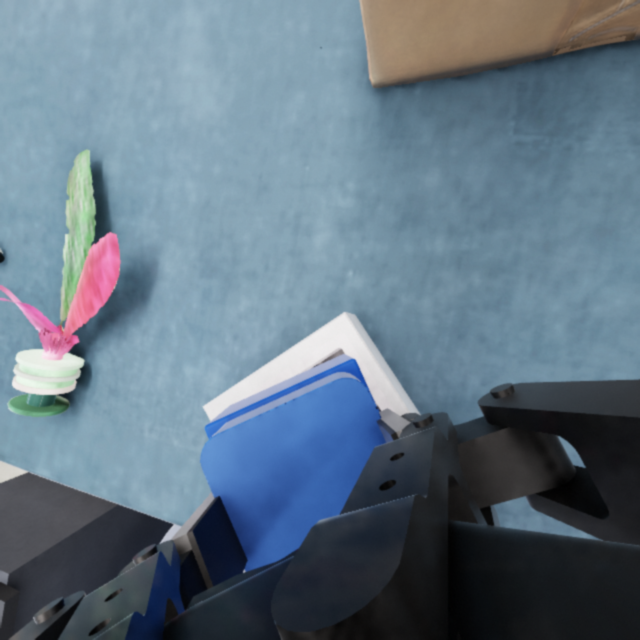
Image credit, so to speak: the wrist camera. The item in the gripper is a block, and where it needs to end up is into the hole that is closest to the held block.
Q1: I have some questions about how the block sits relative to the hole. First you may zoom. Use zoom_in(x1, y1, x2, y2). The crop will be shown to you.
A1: zoom_in(200, 200, 510, 510)
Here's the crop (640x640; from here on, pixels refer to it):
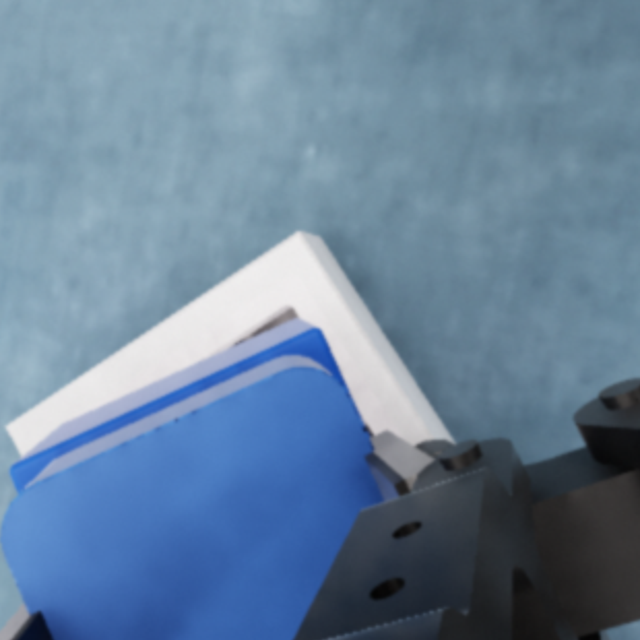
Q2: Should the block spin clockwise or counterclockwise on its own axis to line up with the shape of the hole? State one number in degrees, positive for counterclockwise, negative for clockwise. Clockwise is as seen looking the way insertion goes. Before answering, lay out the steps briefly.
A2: Across its leading end, its midline runs from (110, 550) to (355, 437)
Matched to the hole, that would run from (119, 569) to (345, 419)
So it's rolled about 9° clockwise
So: 9
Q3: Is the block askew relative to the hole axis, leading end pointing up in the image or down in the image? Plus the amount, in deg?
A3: Down, 2°
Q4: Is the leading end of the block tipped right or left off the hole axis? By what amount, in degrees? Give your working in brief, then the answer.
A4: Leading end at (233, 493)
50 mm back along its center line: (235, 583)
If it were straight, that would be at (159, 590)
The difference has a component of 72.8 px right
At about 5.72 px/mm, that's 72.8 / 5.72 = 12.7 mm
Its back end leans asin(12.7 / 50) = 15° that way, so its leading end points left
So: Left, 15°
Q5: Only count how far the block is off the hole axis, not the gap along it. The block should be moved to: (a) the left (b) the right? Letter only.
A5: b
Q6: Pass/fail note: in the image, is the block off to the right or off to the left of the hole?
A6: Off to the left
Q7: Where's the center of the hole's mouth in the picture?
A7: (253, 477)
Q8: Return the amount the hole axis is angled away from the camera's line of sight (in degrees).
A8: 21°
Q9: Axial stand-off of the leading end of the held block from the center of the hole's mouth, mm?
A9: 14.5 mm
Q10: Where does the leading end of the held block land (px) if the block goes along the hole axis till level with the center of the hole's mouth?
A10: (247, 475)
